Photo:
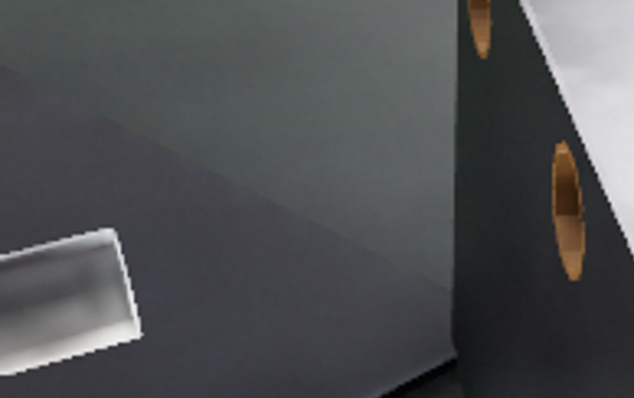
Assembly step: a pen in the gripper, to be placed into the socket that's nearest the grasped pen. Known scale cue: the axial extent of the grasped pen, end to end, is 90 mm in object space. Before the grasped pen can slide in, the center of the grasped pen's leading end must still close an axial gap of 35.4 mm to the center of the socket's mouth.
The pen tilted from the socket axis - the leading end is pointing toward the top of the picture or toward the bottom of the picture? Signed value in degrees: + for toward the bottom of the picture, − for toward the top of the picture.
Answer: -10
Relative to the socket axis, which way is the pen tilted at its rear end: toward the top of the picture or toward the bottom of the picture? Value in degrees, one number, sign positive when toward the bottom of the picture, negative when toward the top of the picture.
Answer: 10
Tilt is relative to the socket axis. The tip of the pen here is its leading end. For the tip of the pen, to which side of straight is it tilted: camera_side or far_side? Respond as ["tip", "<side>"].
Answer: ["tip", "camera_side"]
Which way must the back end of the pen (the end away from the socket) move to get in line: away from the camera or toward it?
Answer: Toward it
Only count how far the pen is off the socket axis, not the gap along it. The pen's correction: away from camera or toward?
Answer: Toward the camera.
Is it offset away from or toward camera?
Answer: Away
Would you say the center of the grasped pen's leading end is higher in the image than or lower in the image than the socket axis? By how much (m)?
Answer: Lower, 0.0020 m
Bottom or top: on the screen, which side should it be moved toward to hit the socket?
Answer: top
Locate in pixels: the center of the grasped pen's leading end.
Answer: (126, 282)
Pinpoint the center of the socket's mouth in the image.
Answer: (567, 211)
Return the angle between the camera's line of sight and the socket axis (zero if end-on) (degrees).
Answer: 78 degrees
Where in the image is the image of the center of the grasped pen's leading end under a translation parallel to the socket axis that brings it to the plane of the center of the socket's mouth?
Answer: (555, 235)
